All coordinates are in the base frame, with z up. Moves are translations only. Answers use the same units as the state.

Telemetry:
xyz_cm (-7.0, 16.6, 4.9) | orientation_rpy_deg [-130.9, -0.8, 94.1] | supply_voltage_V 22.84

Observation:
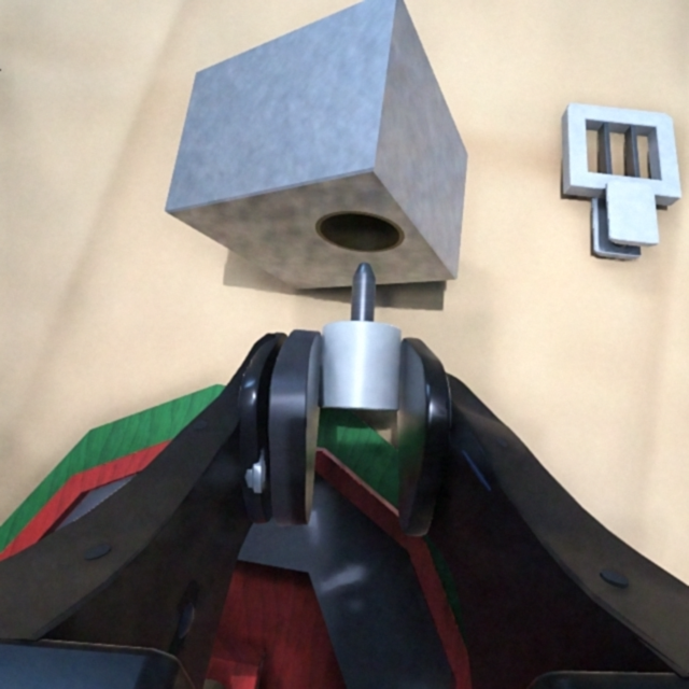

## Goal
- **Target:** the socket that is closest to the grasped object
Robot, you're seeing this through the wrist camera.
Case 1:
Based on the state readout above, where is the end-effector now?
(-7.0, 16.6, 4.9)
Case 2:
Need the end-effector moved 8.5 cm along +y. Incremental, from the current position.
(0.0, 8.5, 0.0)
